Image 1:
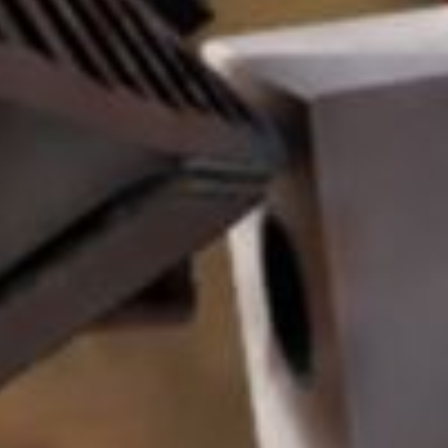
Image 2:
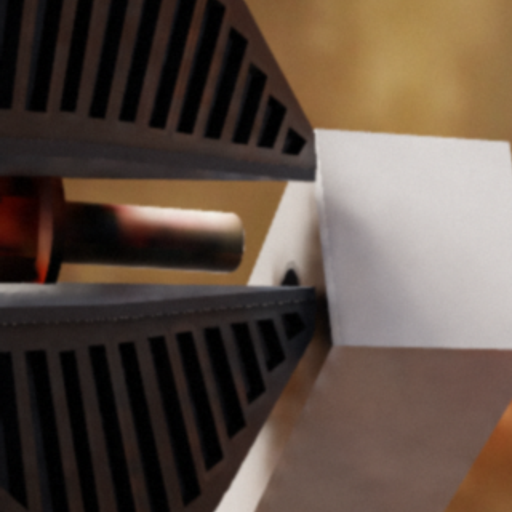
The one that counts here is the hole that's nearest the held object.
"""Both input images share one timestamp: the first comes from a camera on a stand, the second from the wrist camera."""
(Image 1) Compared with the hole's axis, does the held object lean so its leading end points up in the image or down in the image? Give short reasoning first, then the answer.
Leading end at (186, 282)
10 mm back along its center line: (21, 297)
If it were straight, that would be at (21, 313)
The difference has a component of 15.7 px up in the image
At about 16.85 px/mm, that's 15.7 / 16.85 = 0.9 mm
Its back end leans asin(0.9 / 10) = 5° that way, so its leading end points down in the image
=> down

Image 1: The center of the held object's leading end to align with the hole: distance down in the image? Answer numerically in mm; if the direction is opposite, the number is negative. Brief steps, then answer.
Leading end at (186, 282), hole at (285, 296)
Gap along the axis ≈ 3.9 mm
Pushed straight in, it lands at (247, 270)
Its miss has a component of 32.5 px up in the image
Scale that way ≈ 16.51 px/mm
Offset = 32.5 / 16.51 = 2.0 mm
=> 2.0

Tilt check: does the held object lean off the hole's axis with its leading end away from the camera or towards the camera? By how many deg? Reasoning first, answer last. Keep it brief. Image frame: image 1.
Leading end at (186, 282)
10 mm back along its center line: (21, 297)
If it were straight, that would be at (21, 313)
The difference has a component of 2.2 px towards the camera
At about 2.2 px/mm, that's 2.2 / 2.2 = 1.0 mm
Its back end leans asin(1.0 / 10) = 6° that way, so its leading end points away from the camera
=> 6° away

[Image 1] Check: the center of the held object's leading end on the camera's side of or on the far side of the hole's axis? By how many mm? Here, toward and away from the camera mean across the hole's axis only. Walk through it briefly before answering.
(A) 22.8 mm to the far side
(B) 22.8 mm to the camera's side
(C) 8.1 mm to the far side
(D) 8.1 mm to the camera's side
Image 1: leading end at (186, 282), hole at (285, 296)
Image 2: leading end at (236, 243), hole at (288, 320)
Let g be the gap along the axis, d the offset away from image 1's camera, and s the offset downward in image 1
s ≈ -2.0 mm
In image 1 it looks 5.7 mm out along the axis: 0.97 g + 0.24 d = 5.7
In image 2 it looks -7.0 mm across the axis (down is positive): -0.69 d + 0.72 s = -7.0
Solving: g = 3.9 mm, d = 8.1 mm
=> C
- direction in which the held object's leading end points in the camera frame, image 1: [0.86, -0.11, 0.50]
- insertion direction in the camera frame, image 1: [0.89, -0.21, 0.40]
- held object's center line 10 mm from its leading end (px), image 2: (126, 238)
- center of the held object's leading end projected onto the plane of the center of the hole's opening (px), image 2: (279, 245)

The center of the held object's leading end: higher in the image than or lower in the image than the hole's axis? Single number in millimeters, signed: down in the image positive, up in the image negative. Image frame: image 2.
-6.9
